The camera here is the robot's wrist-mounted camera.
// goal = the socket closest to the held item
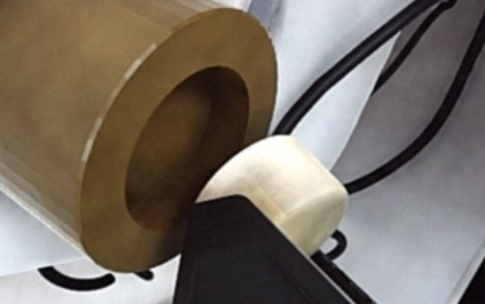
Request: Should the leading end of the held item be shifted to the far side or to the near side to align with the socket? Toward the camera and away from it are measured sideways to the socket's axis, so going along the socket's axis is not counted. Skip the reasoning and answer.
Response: Near side
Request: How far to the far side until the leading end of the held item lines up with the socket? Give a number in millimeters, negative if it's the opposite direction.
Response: -18.0
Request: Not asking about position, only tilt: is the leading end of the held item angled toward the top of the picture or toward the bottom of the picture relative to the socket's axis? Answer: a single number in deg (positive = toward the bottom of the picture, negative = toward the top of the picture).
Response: -16
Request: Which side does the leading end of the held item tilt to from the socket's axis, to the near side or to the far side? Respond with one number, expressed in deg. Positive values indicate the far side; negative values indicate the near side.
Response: +1
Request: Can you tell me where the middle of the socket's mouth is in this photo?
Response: [192, 152]
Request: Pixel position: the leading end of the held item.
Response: [246, 188]
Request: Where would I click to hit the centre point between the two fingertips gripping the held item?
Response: [258, 225]
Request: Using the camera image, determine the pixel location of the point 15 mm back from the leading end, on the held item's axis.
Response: [290, 237]
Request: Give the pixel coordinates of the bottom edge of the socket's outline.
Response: [146, 229]
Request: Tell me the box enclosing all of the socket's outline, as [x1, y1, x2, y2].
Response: [125, 66, 249, 230]
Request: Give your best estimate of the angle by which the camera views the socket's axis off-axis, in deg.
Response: 59°
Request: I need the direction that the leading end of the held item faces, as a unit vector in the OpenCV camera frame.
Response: [-0.59, -0.69, 0.41]
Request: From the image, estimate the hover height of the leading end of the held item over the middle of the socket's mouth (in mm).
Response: 5.4 mm
